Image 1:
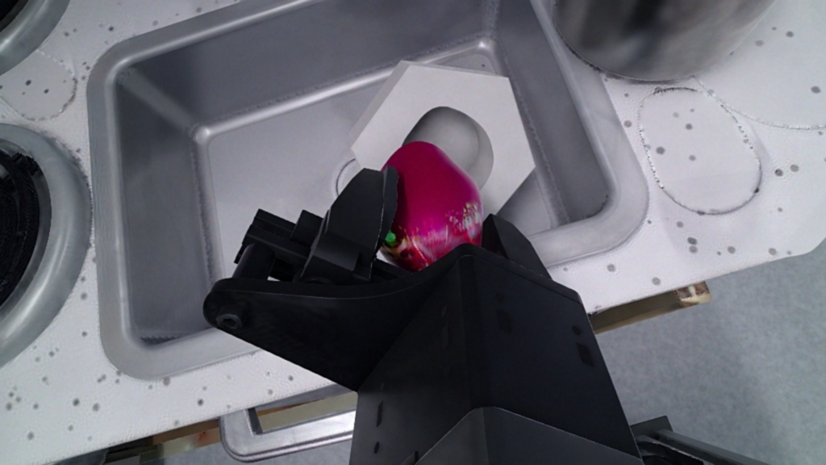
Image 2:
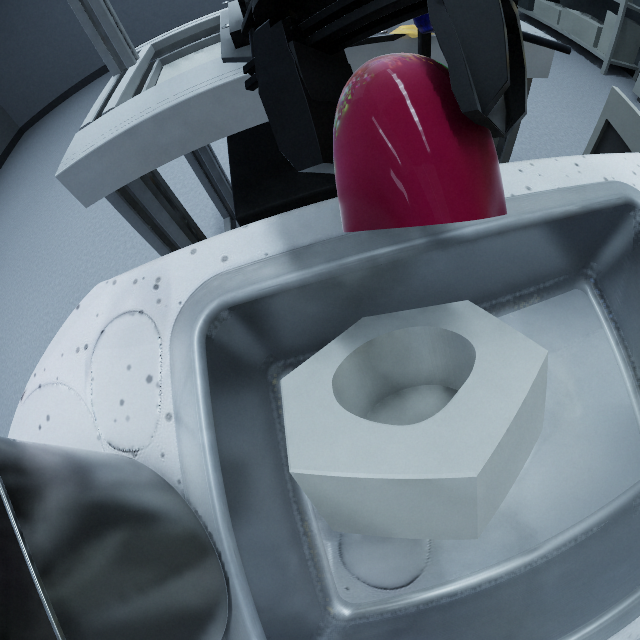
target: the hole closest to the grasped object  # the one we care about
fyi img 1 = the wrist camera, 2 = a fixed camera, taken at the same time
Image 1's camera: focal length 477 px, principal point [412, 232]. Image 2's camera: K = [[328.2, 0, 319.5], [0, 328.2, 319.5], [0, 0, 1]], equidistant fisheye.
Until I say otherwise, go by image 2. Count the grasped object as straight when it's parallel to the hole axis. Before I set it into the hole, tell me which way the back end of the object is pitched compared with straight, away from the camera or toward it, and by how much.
Away from the camera by 9°
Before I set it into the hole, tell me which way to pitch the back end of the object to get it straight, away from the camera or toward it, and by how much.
Toward the camera by 9°
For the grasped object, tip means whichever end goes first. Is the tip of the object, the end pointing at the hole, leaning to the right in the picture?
No
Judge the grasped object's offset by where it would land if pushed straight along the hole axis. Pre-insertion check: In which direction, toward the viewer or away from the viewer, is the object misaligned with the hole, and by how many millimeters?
Away from the viewer, 2.8 mm
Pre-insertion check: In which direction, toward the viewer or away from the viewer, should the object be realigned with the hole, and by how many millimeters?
Toward the viewer, 2.8 mm
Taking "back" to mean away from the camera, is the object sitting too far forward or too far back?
too far back
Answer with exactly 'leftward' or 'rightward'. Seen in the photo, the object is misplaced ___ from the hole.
rightward
